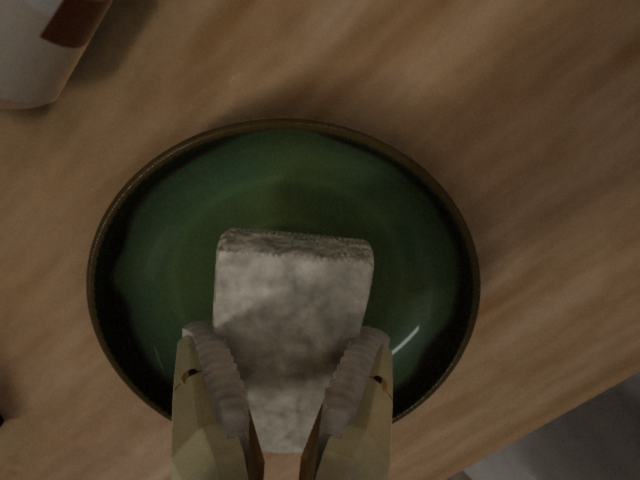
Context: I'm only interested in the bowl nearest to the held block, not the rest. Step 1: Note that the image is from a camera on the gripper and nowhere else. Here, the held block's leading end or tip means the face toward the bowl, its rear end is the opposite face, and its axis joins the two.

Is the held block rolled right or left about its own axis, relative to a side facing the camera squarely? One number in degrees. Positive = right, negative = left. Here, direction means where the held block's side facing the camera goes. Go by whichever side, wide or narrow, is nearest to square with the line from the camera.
+2
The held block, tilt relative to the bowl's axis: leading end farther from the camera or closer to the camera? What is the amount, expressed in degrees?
Farther, 4°
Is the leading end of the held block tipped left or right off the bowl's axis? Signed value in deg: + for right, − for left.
+1
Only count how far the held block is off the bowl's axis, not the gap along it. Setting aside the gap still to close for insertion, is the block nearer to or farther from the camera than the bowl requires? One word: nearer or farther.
farther
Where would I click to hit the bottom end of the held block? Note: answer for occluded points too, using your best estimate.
(288, 329)
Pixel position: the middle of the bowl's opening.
(288, 317)
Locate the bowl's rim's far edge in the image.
(283, 446)
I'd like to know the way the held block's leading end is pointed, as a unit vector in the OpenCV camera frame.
[-0.04, -0.36, 0.93]
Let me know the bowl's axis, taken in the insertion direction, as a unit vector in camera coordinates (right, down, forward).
[-0.04, -0.43, 0.90]
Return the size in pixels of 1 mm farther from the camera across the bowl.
1.6
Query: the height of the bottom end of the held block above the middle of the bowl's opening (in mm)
5 mm
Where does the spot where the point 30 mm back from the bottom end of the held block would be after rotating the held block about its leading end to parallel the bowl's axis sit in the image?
(287, 371)
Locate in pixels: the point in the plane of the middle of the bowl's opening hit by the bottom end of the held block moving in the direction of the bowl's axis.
(289, 322)
